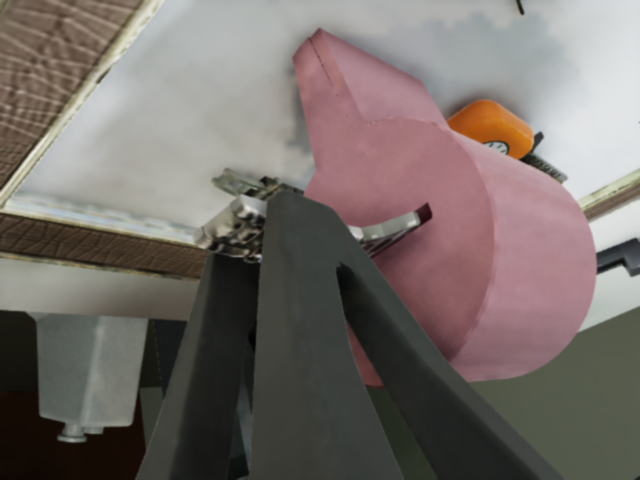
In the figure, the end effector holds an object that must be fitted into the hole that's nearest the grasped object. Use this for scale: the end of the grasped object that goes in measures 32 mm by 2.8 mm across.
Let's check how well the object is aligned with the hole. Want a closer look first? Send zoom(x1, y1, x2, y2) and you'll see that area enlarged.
zoom(160, 120, 520, 480)
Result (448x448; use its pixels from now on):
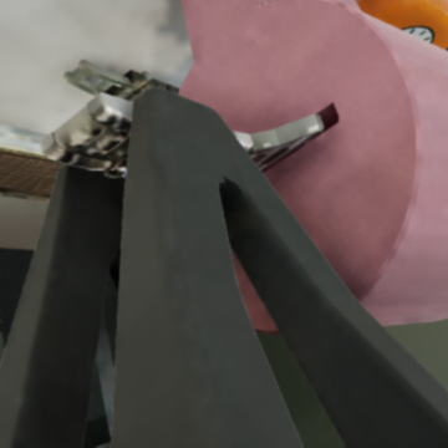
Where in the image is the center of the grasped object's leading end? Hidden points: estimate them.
(253,170)
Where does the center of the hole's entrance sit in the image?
(265,160)
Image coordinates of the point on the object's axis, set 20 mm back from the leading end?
(162,154)
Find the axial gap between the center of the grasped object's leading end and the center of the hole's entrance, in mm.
2.5
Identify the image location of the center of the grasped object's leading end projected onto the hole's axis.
(255,158)
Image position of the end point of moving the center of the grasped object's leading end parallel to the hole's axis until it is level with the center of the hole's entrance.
(263,171)
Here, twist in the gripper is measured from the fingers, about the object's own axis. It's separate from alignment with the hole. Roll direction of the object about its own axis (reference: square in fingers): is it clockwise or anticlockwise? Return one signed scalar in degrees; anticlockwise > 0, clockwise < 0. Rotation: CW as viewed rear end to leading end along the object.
0
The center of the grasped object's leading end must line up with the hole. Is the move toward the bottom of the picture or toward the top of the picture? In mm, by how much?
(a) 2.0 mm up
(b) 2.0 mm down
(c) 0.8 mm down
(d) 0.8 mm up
a
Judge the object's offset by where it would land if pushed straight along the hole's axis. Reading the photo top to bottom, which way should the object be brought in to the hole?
Toward the top
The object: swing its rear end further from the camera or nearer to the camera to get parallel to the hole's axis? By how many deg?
1° nearer
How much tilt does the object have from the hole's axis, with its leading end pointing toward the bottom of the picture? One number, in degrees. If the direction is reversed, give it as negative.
0
